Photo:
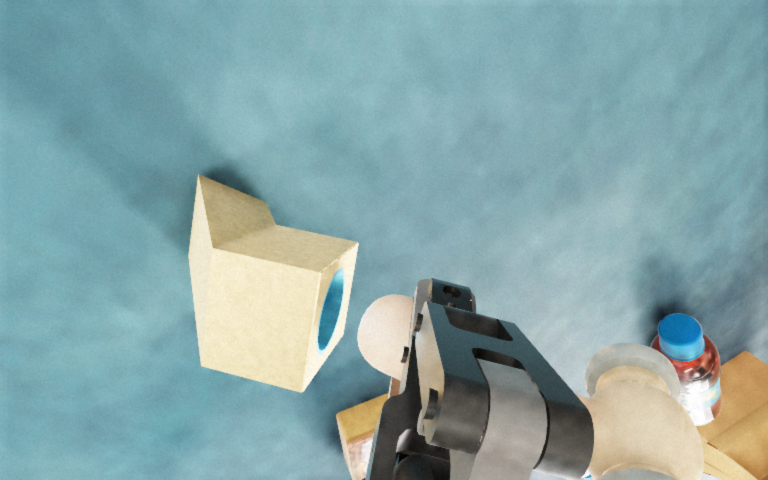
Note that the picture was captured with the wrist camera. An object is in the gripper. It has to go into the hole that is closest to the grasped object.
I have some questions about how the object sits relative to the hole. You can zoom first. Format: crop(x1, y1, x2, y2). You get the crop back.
crop(250, 210, 420, 380)
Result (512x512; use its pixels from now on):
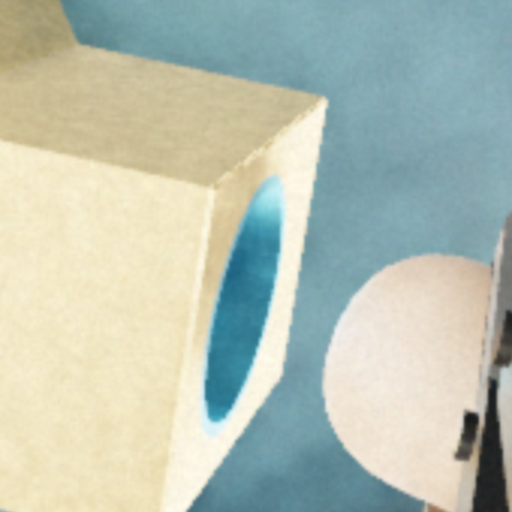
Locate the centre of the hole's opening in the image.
(245, 304)
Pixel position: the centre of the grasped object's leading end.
(340, 328)
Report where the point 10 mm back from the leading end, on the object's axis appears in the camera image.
(410, 360)
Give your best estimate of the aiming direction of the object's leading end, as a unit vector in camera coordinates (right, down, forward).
[-0.91, -0.36, 0.22]
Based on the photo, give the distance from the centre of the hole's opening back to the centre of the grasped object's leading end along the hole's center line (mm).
12.3
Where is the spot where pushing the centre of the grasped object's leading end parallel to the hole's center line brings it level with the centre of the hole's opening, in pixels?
(249, 307)
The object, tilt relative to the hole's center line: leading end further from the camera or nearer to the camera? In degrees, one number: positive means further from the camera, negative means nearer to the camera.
3
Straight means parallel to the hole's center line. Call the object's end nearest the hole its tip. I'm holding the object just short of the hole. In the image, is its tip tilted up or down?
Up
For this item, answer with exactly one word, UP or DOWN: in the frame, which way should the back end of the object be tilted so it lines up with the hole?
UP
